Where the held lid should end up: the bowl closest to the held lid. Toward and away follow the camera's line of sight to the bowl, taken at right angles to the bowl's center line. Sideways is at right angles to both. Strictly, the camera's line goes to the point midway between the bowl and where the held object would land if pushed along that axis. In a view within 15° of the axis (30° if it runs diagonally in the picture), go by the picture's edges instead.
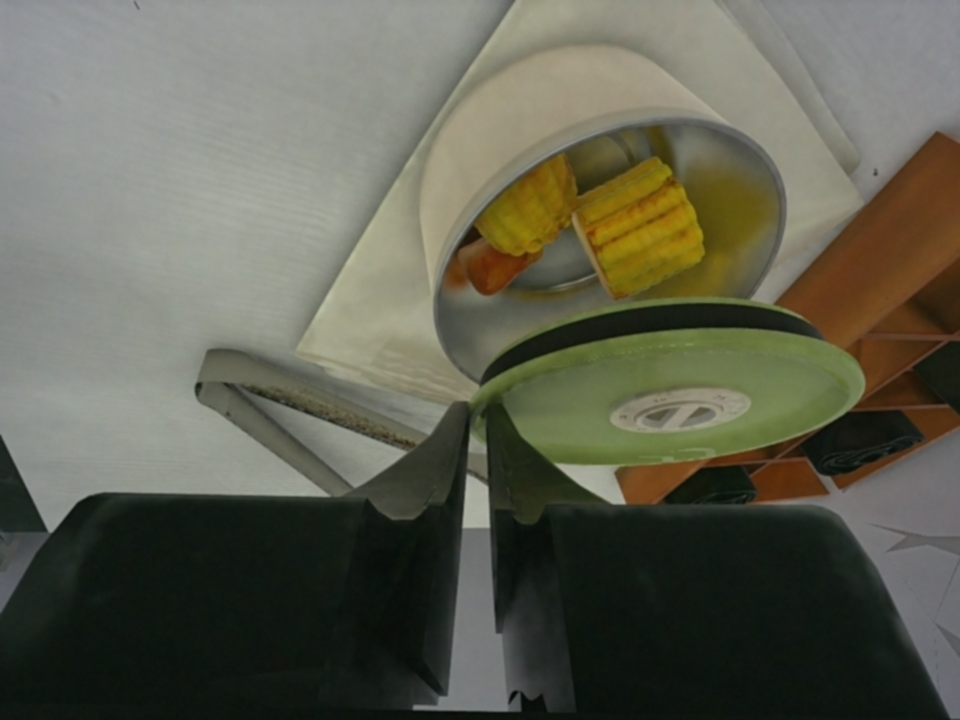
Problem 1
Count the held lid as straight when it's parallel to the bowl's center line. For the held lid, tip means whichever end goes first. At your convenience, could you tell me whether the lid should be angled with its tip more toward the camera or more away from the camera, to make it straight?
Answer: Away
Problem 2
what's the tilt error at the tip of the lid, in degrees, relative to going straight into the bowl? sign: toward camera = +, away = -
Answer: +6°
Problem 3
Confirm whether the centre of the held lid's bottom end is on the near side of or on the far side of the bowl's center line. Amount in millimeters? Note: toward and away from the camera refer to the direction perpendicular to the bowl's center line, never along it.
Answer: Far side, 23.8 mm
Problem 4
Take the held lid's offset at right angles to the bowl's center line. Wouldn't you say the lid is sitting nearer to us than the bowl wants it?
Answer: No
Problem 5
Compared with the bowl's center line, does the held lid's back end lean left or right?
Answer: Left
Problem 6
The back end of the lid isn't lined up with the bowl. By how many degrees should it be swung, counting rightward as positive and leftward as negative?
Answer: +16°
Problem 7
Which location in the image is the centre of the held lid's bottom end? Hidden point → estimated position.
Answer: (634, 382)
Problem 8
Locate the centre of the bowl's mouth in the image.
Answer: (604, 298)
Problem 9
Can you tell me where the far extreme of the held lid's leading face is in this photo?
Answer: (661, 424)
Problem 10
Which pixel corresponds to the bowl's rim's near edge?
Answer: (539, 165)
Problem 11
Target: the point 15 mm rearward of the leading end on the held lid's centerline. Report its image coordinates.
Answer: (641, 424)
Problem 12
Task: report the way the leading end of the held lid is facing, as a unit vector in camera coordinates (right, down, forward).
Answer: [0.01, -0.90, 0.44]
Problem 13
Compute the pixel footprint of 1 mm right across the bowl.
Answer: 3.1
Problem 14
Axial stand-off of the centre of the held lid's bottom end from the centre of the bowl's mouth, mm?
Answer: 20.2 mm
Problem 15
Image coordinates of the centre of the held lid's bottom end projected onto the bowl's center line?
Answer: (628, 343)
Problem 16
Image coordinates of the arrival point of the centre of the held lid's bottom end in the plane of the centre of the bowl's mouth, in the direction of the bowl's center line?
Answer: (613, 340)
